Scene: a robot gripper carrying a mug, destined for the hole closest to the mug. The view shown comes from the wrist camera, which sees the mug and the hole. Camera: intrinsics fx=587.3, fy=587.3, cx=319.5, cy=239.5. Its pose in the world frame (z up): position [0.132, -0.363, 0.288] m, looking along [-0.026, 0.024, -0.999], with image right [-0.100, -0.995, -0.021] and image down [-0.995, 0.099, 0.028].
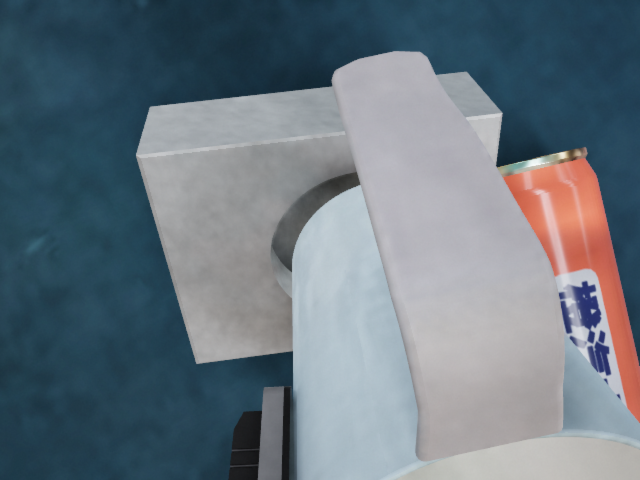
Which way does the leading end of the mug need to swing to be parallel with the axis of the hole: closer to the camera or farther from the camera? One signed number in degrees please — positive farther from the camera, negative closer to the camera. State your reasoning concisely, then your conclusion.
Leading end at [381, 256]
50 mm back along its center line: [420, 362]
If it were straight, that would be at [417, 365]
The difference has a component of 2.1 px closer to the camera
At about 2.35 px/mm, that's 2.1 / 2.35 = 0.9 mm
Its rear end leans asin(0.9 / 50) = 1° that way, so its leading end points farther from the camera
=> -1
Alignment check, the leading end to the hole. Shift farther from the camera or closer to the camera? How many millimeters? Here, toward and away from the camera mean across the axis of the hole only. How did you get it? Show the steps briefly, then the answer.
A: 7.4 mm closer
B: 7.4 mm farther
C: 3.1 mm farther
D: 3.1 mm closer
Leading end at [381, 256], hole at [361, 250]
Gap along the axis ≈ 9.8 mm
Pushed straight in, it lands at [376, 239]
Its miss has a component of 6.7 px closer to the camera
Scale that way ≈ 2.17 px/mm
Offset = 6.7 / 2.17 = 3.1 mm
=> C
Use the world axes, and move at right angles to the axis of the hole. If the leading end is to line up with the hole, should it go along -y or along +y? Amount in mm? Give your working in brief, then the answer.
Move right ≈ -6.3 mm, along [0.19, -0.98, 0.05]
Move farther from the camera ≈ 3.1 mm, along [-0.79, -0.19, -0.58]
y: -6.3 × -0.98 + 3.1 × -0.19 = 5.6 mm
=> 5.6 mm +y
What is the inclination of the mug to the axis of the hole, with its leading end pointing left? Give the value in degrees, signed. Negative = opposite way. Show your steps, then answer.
Leading end at [381, 256]
50 mm back along its center line: [420, 362]
If it were straight, that would be at [417, 365]
The difference has a component of 3.8 px right
At about 3.62 px/mm, that's 3.8 / 3.62 = 1.0 mm
Its rear end leans asin(1.0 / 50) = 1° that way, so its leading end points left
=> 1
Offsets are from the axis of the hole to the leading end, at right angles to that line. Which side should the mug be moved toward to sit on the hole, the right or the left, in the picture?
left
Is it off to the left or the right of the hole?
right
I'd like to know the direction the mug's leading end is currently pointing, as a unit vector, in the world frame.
[0.56, 0.09, -0.82]
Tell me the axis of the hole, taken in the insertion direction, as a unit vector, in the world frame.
[0.58, 0.07, -0.81]
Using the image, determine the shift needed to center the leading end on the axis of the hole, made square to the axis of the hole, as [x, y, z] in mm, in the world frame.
[-3.7, 5.6, -2.1]
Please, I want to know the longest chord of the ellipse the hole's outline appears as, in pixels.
183
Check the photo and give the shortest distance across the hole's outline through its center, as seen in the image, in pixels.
142
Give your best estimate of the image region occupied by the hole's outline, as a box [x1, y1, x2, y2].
[270, 171, 450, 317]
